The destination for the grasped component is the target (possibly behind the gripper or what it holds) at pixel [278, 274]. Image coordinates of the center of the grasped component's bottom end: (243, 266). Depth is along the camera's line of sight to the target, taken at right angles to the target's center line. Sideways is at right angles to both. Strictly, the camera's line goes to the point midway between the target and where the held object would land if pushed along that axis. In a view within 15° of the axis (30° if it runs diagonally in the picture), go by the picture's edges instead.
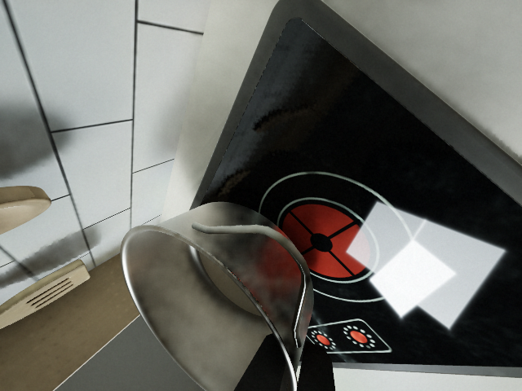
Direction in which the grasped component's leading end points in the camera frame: [0.49, -0.34, 0.80]
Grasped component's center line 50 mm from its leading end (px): (192, 323)

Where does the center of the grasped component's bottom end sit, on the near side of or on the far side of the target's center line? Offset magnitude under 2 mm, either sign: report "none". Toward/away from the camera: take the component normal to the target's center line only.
Near side

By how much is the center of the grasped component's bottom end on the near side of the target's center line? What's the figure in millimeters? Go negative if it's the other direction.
5.6
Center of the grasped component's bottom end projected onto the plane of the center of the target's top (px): (257, 251)

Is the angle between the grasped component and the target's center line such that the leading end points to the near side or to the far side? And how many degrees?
Far side, 8°

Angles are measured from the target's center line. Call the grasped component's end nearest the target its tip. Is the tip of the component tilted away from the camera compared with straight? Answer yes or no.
yes
